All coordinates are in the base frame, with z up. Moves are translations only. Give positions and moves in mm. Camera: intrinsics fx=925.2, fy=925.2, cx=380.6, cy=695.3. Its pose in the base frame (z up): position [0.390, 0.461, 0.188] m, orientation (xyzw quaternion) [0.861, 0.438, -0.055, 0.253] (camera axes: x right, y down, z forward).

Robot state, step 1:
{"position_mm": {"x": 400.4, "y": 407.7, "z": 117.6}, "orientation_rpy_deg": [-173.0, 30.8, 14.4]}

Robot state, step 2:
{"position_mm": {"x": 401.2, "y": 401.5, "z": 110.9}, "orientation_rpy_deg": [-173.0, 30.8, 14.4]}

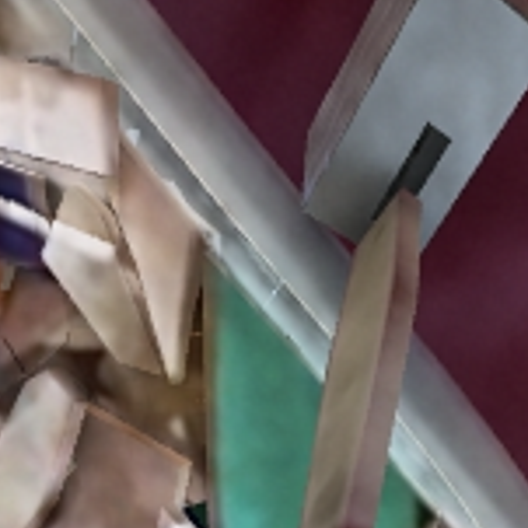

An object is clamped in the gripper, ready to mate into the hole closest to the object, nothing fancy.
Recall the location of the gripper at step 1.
{"x": 400.4, "y": 407.7, "z": 117.6}
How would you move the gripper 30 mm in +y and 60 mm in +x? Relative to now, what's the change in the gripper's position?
{"x": 60.0, "y": 30.0, "z": 0.0}
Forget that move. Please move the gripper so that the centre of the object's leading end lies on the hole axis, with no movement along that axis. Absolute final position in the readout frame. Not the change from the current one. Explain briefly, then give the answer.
Now at {"x": 401.2, "y": 401.5, "z": 110.9}
Move by {"x": -1.6, "y": 6.5, "z": 0.9}
x: 401.2 - 1.6 = 399.6
y: 401.5 + 6.5 = 408.0
z: 110.9 + 0.9 = 111.8
Answer: {"x": 399.6, "y": 408.0, "z": 111.8}
